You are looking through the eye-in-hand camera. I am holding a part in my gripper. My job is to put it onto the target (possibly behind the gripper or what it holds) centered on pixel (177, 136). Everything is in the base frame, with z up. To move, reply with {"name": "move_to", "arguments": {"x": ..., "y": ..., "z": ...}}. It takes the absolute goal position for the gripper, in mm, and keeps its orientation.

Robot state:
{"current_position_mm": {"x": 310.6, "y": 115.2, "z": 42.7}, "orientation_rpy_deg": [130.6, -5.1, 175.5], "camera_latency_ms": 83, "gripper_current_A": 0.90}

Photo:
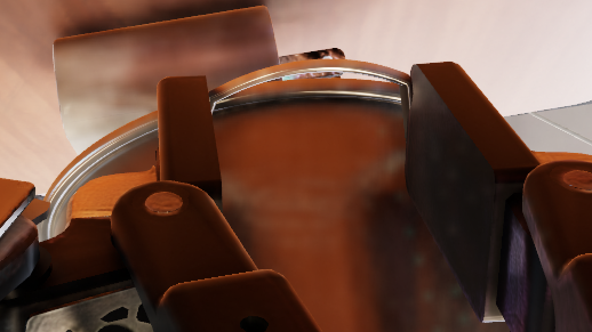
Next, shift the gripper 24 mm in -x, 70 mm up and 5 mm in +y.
{"name": "move_to", "arguments": {"x": 286.6, "y": 120.2, "z": 112.7}}
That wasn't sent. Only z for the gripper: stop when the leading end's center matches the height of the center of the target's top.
{"name": "move_to", "arguments": {"x": 310.6, "y": 115.2, "z": 18.8}}
